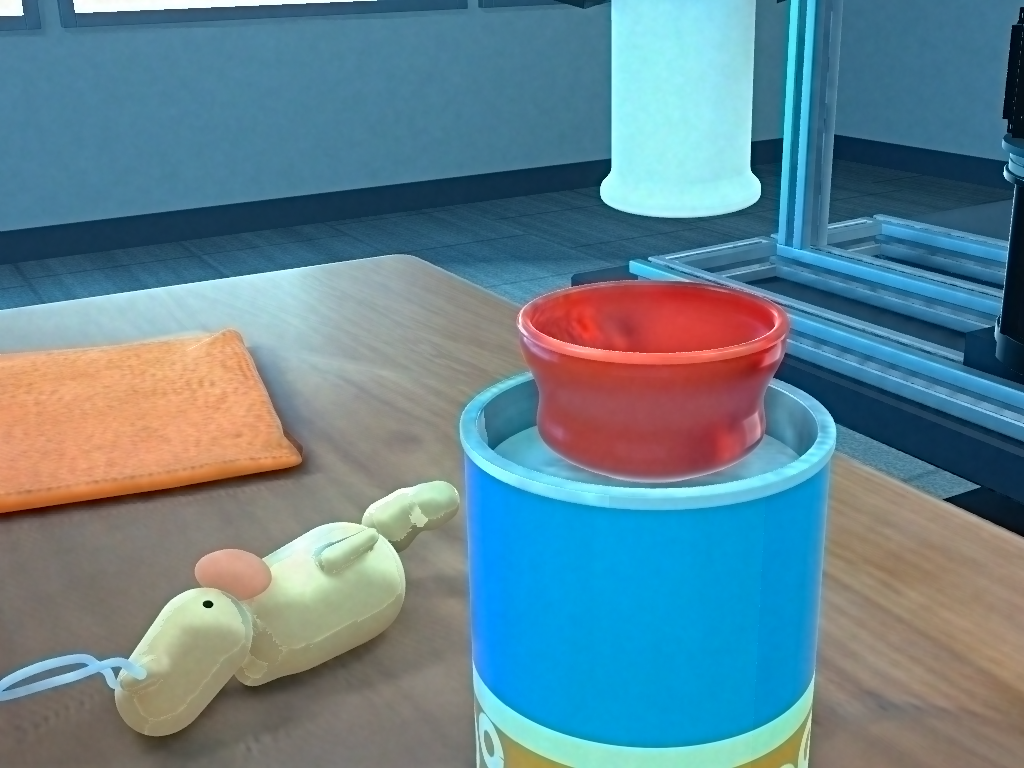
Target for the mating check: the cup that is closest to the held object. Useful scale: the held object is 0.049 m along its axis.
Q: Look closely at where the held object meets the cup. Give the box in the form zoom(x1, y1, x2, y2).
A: zoom(360, 0, 940, 580)
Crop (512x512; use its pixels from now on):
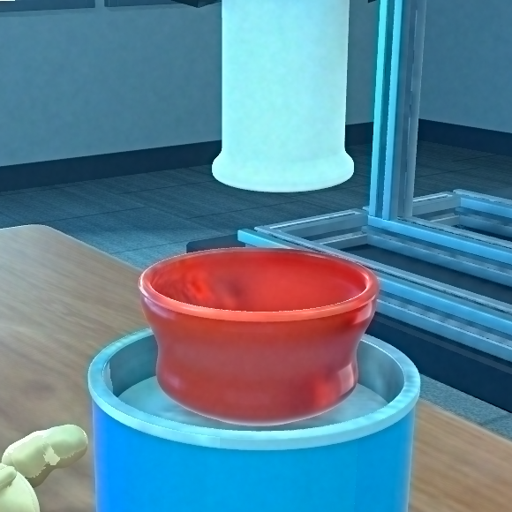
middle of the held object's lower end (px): x=282, y=173
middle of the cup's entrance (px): x=257, y=276
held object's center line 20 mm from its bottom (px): x=283, y=76
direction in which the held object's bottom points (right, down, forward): [0.04, 0.91, 0.41]
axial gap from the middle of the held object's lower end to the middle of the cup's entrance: 17 mm
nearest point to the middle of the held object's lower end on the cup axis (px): x=259, y=191
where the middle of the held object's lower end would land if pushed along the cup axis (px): x=280, y=252

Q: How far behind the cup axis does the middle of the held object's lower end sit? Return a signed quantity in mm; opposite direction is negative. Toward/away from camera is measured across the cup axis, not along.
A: +19

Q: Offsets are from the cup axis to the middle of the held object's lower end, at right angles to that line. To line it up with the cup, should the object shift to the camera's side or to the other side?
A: the camera's side

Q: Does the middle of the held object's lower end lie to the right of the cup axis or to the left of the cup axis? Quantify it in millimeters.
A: 5 mm right

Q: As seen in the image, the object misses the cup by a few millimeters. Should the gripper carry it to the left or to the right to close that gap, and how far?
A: To the left, 5 mm

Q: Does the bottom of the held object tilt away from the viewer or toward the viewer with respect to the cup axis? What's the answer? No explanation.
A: away
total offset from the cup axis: 19 mm
